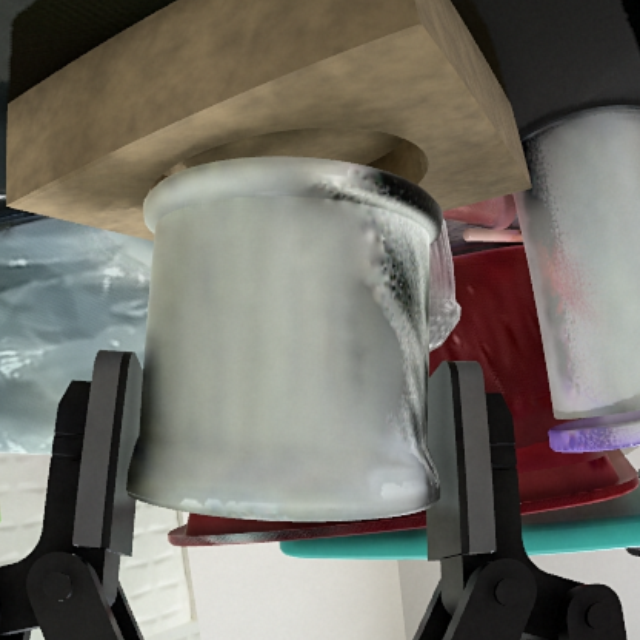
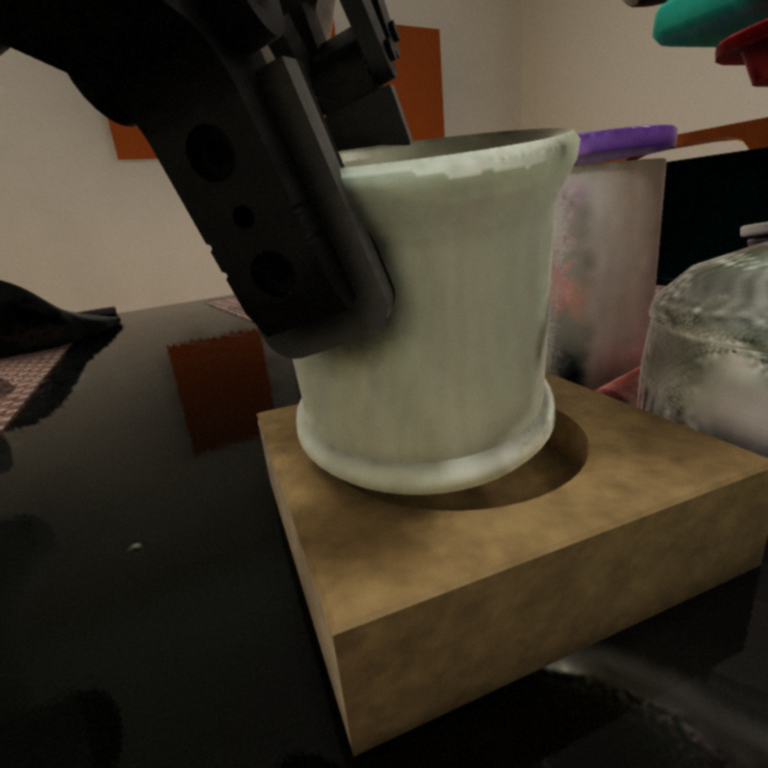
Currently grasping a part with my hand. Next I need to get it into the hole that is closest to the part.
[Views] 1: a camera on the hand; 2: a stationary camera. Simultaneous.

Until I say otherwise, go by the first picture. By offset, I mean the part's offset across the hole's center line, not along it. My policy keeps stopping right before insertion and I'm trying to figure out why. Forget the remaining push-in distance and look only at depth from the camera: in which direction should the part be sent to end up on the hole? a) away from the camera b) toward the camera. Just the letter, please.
a
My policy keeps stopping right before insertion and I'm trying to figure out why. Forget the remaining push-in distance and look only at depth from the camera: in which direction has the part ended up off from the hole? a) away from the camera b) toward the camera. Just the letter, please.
b
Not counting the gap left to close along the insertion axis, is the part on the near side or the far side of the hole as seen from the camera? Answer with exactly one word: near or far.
near
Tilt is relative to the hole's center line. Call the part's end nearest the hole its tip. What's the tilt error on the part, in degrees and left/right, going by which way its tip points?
10° right
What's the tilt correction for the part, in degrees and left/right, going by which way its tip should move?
10° left
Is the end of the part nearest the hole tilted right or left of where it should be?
right
